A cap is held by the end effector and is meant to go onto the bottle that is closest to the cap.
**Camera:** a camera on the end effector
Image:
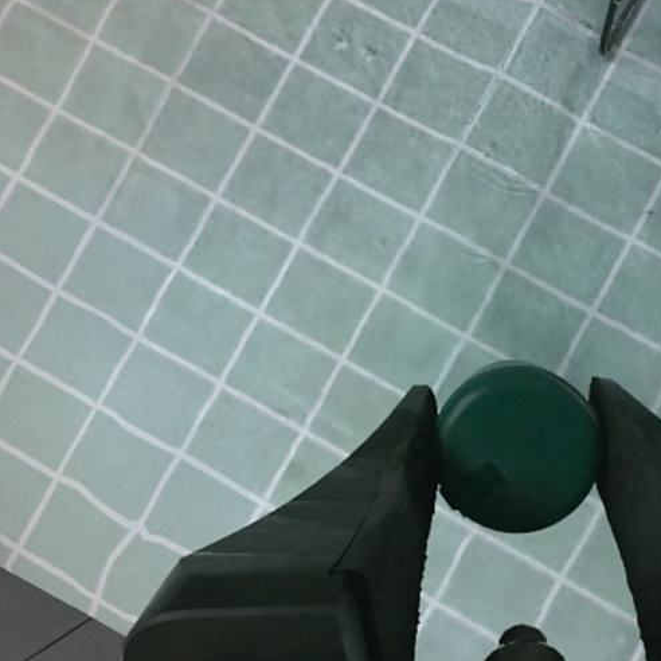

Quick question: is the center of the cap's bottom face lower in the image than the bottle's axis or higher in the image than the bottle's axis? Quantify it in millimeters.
14.4 mm higher
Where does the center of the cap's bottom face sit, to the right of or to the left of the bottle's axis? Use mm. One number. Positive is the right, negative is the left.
1.6
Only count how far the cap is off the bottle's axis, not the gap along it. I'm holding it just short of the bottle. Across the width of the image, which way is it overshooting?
To the right.
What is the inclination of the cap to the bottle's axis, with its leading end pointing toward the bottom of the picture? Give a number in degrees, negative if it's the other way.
-8
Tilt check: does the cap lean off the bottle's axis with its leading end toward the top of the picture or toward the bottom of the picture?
Up
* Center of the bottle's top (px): (506, 475)
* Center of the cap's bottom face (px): (512, 422)
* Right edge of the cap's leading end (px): (577, 423)
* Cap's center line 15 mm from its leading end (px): (513, 443)
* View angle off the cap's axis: 17°
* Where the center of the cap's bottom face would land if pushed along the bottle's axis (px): (512, 420)
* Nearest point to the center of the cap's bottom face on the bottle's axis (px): (506, 479)
